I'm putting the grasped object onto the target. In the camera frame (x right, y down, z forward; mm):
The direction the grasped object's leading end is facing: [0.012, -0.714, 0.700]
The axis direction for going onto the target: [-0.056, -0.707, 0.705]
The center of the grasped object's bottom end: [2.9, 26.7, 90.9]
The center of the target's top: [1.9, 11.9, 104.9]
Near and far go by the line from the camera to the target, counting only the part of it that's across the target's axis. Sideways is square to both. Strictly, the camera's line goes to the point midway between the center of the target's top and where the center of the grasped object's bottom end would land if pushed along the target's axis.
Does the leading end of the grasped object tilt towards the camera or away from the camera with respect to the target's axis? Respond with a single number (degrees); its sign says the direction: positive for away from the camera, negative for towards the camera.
0
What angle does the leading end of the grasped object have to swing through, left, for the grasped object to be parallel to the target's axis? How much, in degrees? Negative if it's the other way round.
+4
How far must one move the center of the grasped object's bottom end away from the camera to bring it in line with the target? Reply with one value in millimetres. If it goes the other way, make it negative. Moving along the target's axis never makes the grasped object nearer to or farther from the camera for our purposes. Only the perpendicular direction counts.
-0.6
